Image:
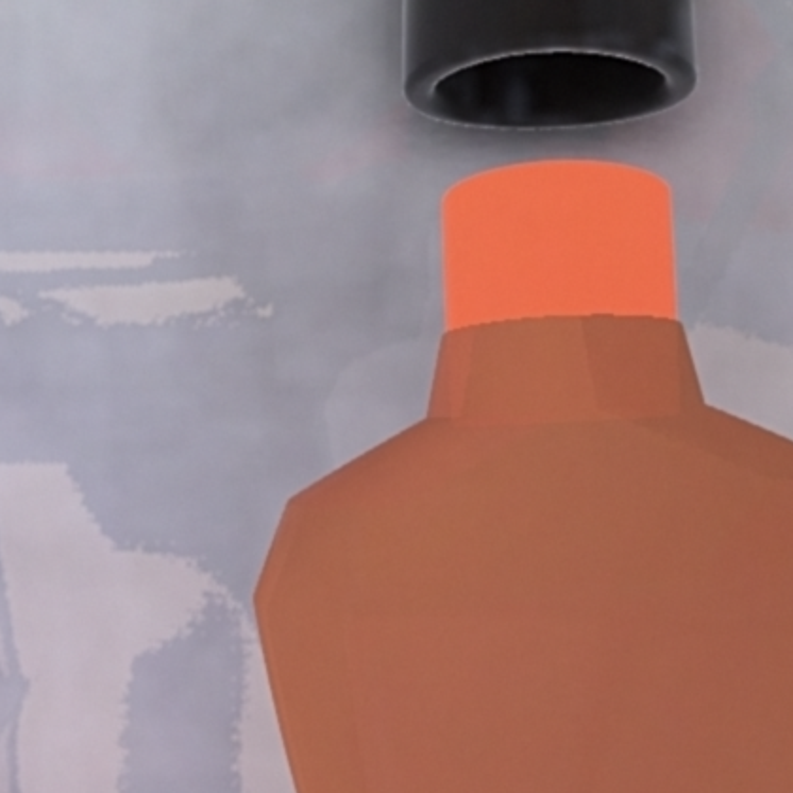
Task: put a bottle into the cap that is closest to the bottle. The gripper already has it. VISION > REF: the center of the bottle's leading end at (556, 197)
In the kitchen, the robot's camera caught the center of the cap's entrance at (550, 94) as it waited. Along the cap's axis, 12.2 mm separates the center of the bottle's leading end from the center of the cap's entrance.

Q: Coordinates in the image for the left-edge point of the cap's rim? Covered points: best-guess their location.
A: (433, 103)
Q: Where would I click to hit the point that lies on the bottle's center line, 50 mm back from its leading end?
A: (579, 668)
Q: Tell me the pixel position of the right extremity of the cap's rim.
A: (667, 94)
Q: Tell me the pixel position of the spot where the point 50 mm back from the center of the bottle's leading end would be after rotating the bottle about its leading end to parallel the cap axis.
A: (575, 644)
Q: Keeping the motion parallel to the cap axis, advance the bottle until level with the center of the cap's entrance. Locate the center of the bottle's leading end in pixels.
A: (552, 88)
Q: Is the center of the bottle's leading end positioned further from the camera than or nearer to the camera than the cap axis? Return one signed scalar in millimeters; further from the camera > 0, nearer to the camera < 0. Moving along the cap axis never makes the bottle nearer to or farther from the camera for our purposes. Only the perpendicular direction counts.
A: -2.2
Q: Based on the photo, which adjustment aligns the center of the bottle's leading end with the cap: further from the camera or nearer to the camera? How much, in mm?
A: Further, 2.2 mm
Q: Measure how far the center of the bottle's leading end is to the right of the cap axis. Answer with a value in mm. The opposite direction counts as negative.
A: 0.2
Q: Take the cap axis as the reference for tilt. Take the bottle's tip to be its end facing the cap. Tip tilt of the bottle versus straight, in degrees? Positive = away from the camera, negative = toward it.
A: +7°
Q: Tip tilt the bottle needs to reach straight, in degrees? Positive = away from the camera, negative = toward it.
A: -7°
